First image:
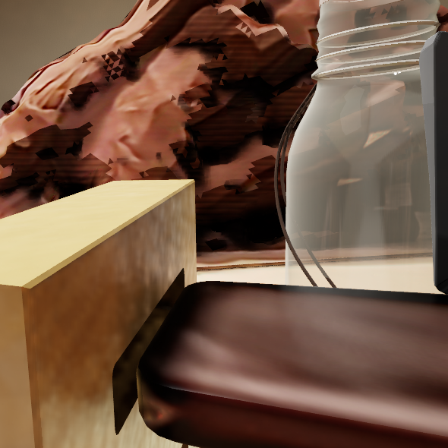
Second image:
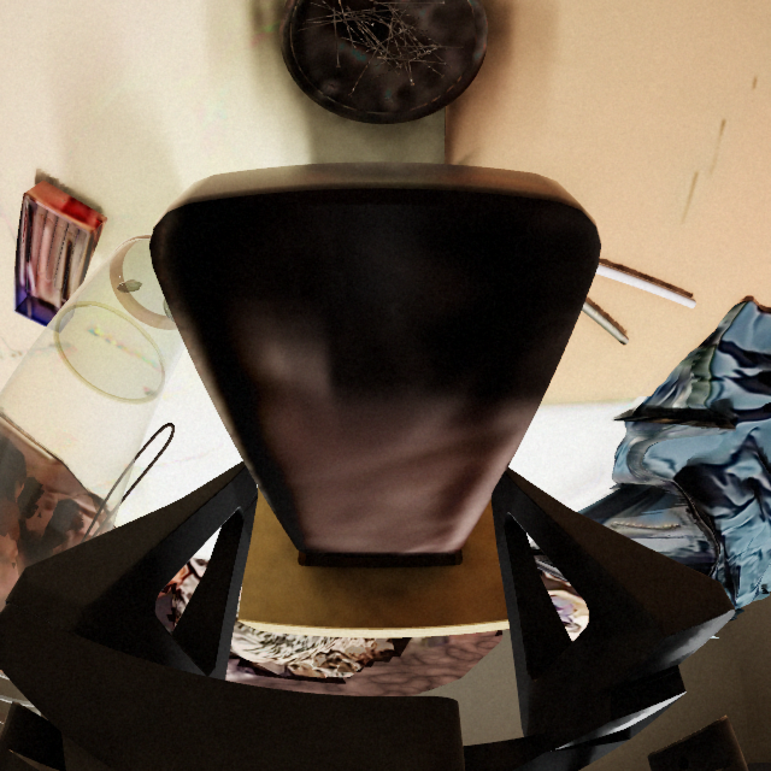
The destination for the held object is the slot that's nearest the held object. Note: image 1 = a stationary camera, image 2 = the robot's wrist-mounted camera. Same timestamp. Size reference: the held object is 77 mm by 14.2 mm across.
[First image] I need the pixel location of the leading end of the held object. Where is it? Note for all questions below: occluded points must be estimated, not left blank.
(165, 337)
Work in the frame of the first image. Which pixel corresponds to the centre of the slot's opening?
(158, 331)
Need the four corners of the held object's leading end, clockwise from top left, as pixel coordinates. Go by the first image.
(184, 282), (186, 317), (135, 419), (131, 367)
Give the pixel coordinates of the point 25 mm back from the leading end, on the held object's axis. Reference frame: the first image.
(252, 347)
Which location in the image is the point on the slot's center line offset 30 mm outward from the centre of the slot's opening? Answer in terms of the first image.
(264, 346)
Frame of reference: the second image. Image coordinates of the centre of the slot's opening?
(380, 550)
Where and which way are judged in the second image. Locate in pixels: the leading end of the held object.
(379, 545)
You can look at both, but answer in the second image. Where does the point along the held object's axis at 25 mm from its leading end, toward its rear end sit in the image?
(378, 528)
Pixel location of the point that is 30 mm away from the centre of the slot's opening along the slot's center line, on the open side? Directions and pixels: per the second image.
(380, 528)
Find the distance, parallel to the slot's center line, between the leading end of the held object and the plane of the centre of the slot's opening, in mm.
1.9 mm
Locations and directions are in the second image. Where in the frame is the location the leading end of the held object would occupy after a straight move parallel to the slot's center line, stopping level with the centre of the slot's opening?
(379, 547)
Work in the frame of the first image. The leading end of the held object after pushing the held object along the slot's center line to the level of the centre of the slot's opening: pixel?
(159, 336)
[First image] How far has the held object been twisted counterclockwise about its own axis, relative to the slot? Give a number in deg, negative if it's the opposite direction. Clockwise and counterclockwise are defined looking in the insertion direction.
0
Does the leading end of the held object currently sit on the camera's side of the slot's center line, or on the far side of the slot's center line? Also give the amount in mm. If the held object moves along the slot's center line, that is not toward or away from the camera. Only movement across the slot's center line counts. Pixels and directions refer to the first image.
1.4 mm to the far side
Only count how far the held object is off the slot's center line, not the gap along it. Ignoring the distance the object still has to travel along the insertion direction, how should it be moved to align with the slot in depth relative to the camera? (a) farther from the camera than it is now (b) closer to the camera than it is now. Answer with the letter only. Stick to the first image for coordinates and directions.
b
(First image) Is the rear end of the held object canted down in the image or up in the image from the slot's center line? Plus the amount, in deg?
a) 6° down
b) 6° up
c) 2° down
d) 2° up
d
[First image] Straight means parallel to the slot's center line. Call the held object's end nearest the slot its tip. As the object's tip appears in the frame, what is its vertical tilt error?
Tip tilted down
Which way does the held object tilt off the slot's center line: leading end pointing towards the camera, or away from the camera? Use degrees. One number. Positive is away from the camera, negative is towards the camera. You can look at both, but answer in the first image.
+1
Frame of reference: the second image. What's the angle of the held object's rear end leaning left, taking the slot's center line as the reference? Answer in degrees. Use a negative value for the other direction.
0
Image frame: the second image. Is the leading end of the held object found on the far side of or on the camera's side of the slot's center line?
Far side
